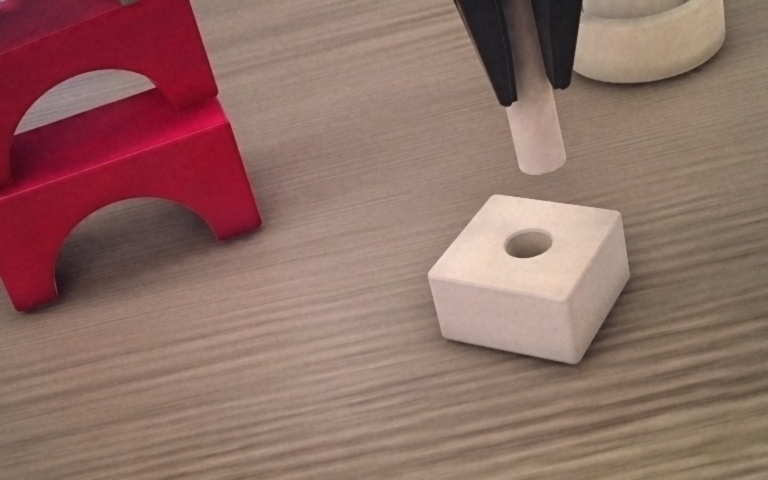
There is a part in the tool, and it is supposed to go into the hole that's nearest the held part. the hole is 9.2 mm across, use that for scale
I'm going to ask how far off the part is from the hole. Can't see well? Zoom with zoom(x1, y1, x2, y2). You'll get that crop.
zoom(378, 0, 768, 390)
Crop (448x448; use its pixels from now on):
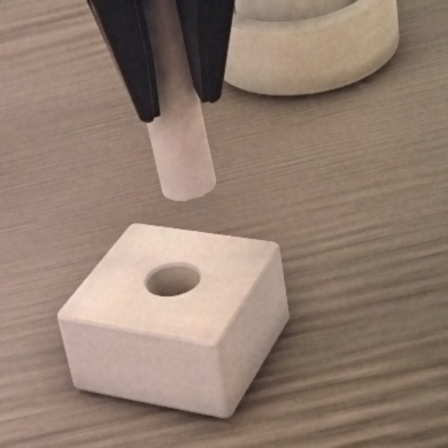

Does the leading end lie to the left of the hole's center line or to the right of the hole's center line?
right

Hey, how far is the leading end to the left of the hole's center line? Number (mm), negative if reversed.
-6

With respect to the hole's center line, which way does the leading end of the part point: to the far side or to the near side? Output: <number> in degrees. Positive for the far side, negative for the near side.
-6.2

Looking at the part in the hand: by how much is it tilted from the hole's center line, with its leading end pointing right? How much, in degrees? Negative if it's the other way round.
2.0

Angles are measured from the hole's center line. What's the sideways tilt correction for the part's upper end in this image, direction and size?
Right, 2.0°

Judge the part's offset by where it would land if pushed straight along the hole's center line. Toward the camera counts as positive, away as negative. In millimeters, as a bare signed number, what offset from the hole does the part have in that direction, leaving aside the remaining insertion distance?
-1

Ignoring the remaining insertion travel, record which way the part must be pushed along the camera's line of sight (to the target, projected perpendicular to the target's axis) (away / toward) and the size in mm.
Toward, 1 mm

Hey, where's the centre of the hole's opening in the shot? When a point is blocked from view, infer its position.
(172, 277)

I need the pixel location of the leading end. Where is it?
(189, 188)

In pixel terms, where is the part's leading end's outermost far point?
(187, 177)

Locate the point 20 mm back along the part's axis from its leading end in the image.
(165, 78)

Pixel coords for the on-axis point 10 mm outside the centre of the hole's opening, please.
(163, 229)

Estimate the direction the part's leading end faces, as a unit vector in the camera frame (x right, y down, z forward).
[0.24, 0.85, 0.46]

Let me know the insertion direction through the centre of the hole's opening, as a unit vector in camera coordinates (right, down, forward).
[0.21, 0.80, 0.56]

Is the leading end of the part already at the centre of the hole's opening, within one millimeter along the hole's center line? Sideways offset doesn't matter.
no

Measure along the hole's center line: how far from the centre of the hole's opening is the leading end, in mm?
17 mm

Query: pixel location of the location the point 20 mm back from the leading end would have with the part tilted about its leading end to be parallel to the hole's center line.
(171, 83)

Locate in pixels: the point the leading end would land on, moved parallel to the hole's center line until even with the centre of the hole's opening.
(203, 269)

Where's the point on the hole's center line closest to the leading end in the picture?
(157, 196)

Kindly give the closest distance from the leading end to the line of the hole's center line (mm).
6
